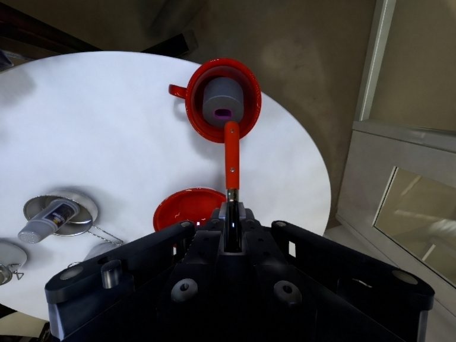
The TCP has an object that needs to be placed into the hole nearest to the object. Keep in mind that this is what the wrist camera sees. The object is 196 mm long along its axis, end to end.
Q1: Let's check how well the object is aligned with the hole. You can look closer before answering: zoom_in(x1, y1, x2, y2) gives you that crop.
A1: zoom_in(190, 90, 290, 190)
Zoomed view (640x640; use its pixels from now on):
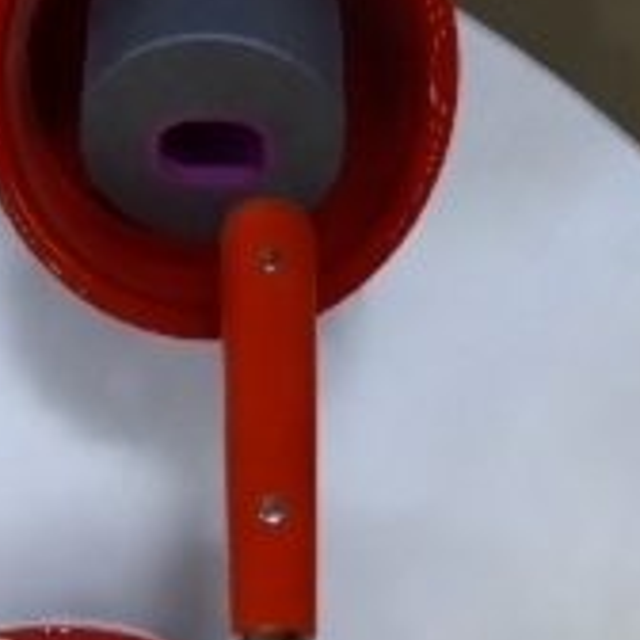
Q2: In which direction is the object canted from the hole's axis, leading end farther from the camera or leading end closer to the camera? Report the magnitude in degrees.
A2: farther, 0.2 degrees
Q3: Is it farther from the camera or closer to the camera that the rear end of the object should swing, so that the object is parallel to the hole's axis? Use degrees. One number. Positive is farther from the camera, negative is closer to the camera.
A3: 0.2
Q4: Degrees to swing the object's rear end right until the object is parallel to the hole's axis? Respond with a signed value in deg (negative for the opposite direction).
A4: -0.7
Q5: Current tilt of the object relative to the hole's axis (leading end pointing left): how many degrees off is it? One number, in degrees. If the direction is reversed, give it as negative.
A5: 0.7
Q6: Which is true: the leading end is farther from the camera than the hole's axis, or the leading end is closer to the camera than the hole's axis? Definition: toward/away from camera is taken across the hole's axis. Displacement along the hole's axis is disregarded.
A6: farther
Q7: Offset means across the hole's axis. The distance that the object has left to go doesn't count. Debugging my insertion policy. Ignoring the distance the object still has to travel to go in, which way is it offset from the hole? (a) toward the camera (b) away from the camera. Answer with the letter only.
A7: b
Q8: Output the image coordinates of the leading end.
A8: [267, 206]
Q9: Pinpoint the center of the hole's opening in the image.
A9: [212, 153]
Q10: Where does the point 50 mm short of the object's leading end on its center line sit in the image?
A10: [270, 430]
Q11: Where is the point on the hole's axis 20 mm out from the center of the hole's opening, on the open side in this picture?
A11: [209, 232]
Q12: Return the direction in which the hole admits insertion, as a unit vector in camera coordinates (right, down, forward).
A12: [0.01, -0.91, 0.41]
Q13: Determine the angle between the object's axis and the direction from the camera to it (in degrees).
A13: 47.0 degrees
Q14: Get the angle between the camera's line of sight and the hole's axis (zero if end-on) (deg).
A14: 44.3 degrees
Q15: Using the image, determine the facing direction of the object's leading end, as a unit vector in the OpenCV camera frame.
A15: [0.00, -0.91, 0.42]
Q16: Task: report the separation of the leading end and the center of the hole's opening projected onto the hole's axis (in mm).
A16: 12 mm
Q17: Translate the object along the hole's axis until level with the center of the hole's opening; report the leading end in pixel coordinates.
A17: [267, 160]
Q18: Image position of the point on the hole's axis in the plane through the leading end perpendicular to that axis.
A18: [210, 199]
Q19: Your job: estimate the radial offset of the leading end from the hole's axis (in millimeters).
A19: 11 mm
